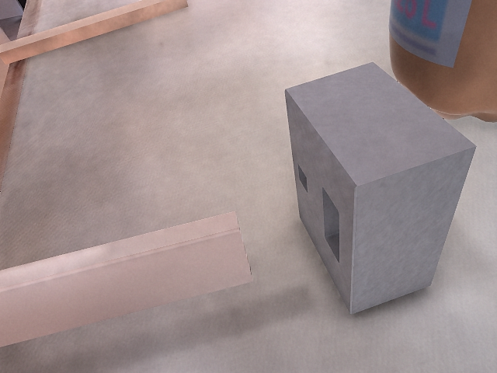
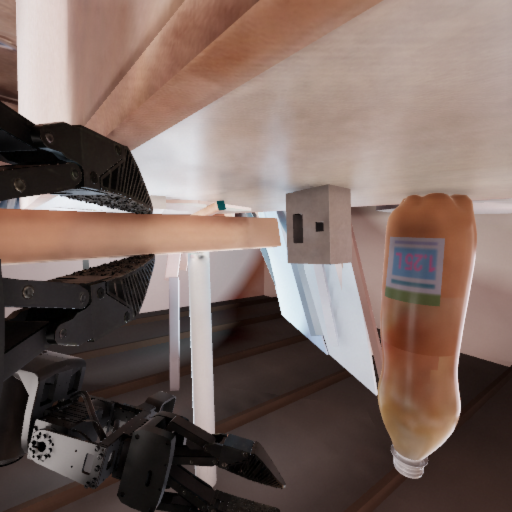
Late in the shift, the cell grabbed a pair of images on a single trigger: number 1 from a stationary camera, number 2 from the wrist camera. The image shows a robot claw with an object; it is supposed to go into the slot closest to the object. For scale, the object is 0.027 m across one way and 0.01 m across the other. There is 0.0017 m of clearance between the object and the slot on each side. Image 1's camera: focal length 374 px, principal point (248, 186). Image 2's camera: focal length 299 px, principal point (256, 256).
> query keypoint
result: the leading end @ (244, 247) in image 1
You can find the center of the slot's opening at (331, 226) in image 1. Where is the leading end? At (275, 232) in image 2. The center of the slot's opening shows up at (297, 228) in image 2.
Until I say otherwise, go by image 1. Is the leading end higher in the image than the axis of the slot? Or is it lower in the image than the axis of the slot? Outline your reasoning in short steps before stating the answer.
Leading end at (244, 247), slot at (331, 226)
Gap along the axis ≈ 32.5 mm
Pushed straight in, it lands at (330, 218)
Its miss has a component of 8.2 px up in the image
Scale that way ≈ 2.81 px/mm
Offset = 8.2 / 2.81 = 2.9 mm
So: higher
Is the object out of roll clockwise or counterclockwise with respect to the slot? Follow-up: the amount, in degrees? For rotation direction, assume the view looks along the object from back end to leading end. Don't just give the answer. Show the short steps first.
Across its leading end, its midline runs from (242, 237) to (246, 257)
Matched to the slot, that would run from (241, 236) to (247, 259)
So it's rolled about 7° counterclockwise
So: 7° counterclockwise
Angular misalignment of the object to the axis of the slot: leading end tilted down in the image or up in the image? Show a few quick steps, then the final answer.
Leading end at (244, 247)
50 mm back along its center line: (104, 283)
If it were straight, that would be at (105, 295)
The difference has a component of 11.6 px up in the image
At about 2.95 px/mm, that's 11.6 / 2.95 = 3.9 mm
Its back end leans asin(3.9 / 50) = 4° that way, so its leading end points down in the image
So: down
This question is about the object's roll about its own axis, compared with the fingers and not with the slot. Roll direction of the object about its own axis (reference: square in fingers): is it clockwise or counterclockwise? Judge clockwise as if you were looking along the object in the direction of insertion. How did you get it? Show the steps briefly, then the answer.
Across its leading end, its midline runs from (242, 237) to (246, 257)
Square in the fingers, that would run from (241, 236) to (247, 259)
So it's rolled about 11° counterclockwise
So: counterclockwise
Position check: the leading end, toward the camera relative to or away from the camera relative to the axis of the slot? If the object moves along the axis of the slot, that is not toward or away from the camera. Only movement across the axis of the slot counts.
toward
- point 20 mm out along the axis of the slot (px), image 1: (279, 244)
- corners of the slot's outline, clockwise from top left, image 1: (322, 185), (339, 212), (339, 264), (324, 237)
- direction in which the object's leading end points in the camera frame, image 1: [0.97, -0.24, 0.03]
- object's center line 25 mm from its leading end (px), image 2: (256, 233)
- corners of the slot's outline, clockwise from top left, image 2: (292, 214), (302, 213), (303, 243), (293, 243)
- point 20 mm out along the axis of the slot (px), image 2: (284, 228)
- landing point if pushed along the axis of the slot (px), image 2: (298, 233)
